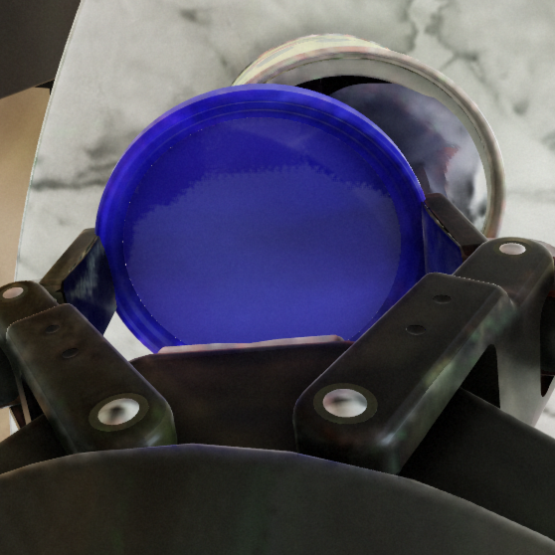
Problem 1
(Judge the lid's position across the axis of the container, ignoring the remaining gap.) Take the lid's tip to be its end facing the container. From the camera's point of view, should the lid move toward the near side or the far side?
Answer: Toward the near side.
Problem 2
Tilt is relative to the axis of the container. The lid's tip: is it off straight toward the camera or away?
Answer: Toward, by 6°.
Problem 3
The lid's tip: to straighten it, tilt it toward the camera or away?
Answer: Away, by 6°.
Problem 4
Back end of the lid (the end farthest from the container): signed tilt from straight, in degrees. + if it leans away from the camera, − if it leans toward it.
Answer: 6°
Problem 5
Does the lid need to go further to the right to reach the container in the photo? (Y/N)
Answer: Y
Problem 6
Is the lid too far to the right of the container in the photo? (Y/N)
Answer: N
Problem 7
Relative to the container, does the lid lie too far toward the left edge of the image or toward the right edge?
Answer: It lies too far toward the left edge.
